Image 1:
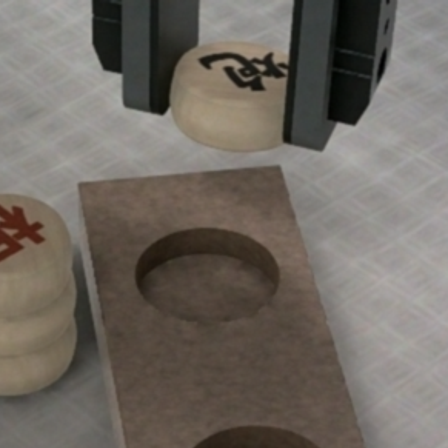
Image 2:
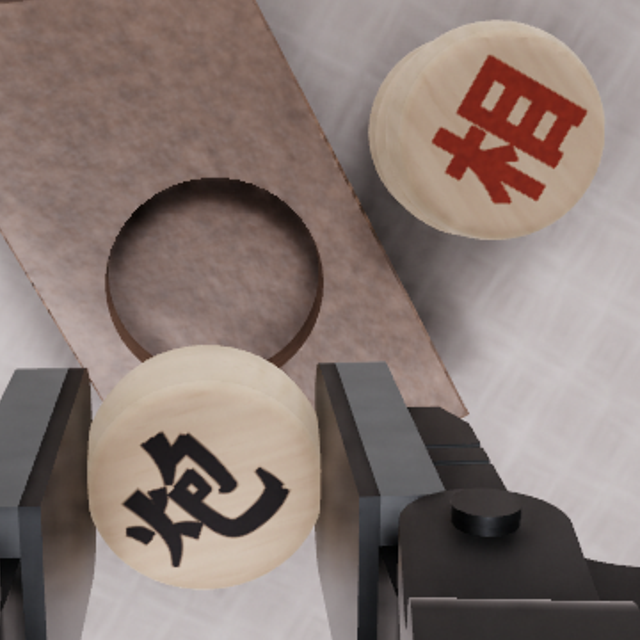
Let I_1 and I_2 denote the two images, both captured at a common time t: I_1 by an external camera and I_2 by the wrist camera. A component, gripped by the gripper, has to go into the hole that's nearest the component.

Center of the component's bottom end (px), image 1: [236, 122]
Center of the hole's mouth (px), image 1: [207, 274]
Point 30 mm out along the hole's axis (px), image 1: [210, 144]
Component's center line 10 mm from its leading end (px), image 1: [241, 72]
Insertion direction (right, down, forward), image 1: [-0.02, 0.74, 0.67]
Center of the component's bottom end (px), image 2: [206, 442]
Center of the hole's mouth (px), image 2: [215, 285]
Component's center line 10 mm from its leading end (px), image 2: [206, 490]
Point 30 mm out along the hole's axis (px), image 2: [221, 353]
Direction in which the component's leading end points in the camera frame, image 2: [-0.09, -0.38, 0.92]
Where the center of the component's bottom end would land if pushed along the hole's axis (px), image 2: [203, 364]
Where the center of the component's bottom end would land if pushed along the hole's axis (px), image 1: [232, 242]

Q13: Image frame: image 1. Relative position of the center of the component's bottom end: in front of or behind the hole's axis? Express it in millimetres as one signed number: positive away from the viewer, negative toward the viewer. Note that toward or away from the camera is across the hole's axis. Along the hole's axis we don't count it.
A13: 9

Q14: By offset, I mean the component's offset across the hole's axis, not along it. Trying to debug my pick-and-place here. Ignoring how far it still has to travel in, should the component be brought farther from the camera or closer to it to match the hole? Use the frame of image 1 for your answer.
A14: Closer

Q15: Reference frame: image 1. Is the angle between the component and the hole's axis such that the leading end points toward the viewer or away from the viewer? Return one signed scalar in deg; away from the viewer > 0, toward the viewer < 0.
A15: -7

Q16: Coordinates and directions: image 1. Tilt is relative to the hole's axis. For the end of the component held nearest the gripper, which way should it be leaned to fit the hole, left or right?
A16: left

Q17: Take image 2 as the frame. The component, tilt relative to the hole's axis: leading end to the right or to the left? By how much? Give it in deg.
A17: 1 deg right
